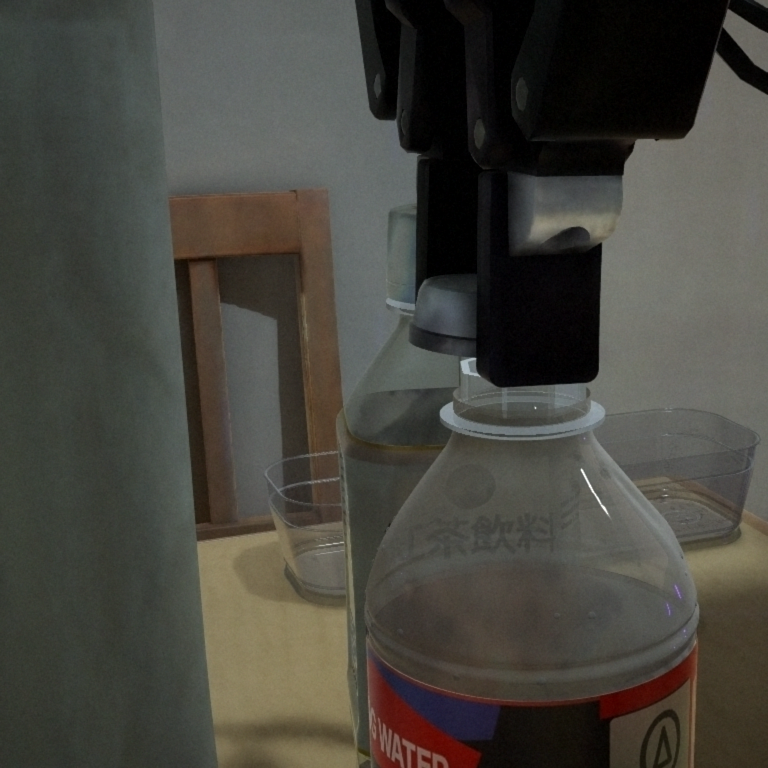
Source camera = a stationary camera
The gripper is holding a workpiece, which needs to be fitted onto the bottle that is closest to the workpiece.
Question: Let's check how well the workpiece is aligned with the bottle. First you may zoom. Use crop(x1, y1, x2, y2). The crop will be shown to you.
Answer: crop(320, 140, 700, 520)
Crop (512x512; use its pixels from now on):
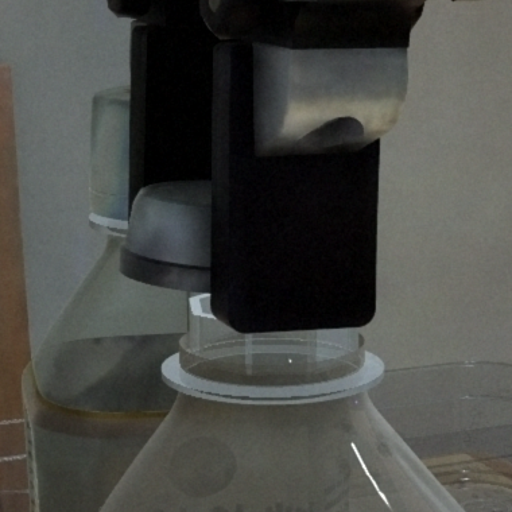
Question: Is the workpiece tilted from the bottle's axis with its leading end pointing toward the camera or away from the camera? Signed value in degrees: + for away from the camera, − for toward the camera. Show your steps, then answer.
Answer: If it were straight, the workpiece would be seen about 77° from end-on
It's seen about 79° from end-on
Its back end leans 79 - 77 = 2° away from the camera, so its leading end points toward the camera
=> -2
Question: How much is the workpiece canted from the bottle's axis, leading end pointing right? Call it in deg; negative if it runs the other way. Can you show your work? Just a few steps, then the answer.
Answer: Leading end at (224,274)
10 mm back along its center line: (228,204)
If it were straight, that would be at (223,204)
The difference has a component of 4.7 px right
At about 7.15 px/mm, that's 4.7 / 7.15 = 0.7 mm
Its back end leans asin(0.7 / 10) = 4° that way, so its leading end points left
=> -4
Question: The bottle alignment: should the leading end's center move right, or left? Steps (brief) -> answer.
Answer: Leading end at (224,274), bottle at (272,303)
Gap along the axis ≈ 3.7 mm
Pushed straight on, it lands at (224,300)
Its miss has a component of 47.3 px left
Scale that way ≈ 7.1 px/mm
Offset = 47.3 / 7.1 = 6.7 mm
=> right
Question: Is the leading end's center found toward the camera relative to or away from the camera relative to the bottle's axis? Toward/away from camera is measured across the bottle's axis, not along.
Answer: away
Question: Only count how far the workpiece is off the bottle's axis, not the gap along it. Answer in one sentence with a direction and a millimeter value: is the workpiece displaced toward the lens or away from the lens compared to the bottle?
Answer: It is displaced 2.3 mm away from the lens.
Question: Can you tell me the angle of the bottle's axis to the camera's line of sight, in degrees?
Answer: 76°
